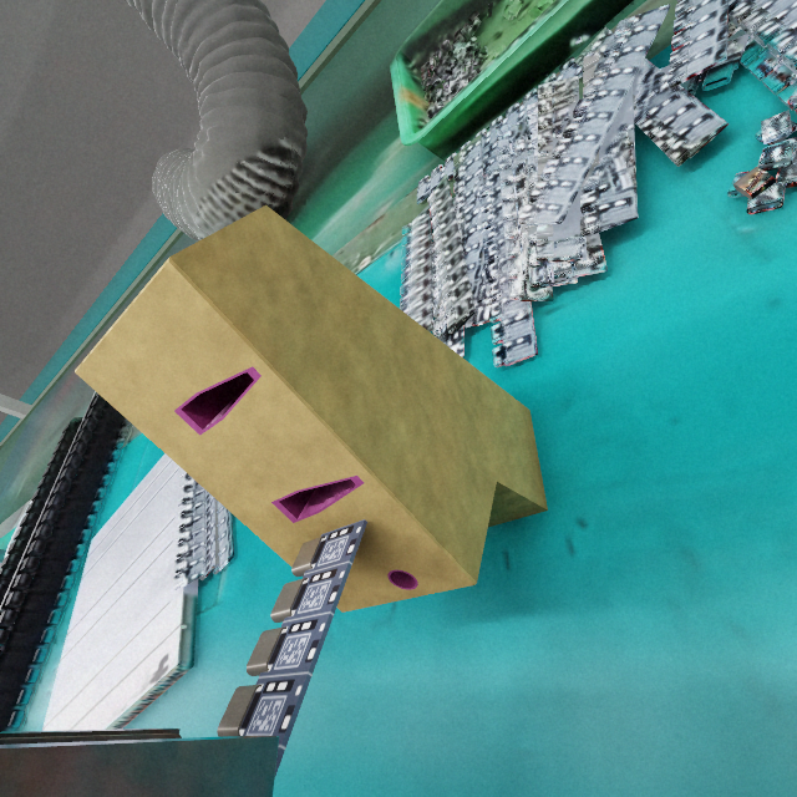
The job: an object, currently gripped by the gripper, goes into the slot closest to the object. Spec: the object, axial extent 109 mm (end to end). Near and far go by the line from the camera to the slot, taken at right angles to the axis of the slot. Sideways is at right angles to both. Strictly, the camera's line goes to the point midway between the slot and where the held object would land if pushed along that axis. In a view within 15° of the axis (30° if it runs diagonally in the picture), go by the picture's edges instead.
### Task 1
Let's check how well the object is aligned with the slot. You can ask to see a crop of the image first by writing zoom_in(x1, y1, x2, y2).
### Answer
zoom_in(130, 377, 550, 797)
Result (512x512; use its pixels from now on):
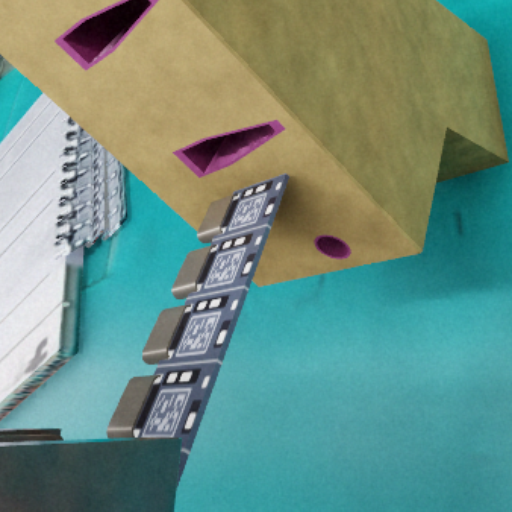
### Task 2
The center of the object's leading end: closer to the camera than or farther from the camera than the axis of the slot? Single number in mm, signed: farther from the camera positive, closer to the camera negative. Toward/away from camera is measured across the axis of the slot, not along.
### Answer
7.1
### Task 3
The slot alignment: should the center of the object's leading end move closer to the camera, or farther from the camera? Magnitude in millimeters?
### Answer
7.1 mm closer
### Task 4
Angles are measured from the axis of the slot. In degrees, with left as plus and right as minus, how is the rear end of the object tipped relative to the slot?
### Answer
-4°
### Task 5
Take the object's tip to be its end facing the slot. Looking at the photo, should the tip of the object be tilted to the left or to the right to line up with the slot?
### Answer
To the right.
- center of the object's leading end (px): (252, 186)
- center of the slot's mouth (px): (230, 146)
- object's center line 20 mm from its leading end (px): (212, 286)
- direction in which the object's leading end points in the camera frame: [0.24, -0.62, 0.75]
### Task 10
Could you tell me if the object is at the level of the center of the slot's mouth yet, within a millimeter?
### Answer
yes
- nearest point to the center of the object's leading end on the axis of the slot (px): (228, 148)
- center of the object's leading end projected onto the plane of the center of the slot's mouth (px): (254, 184)
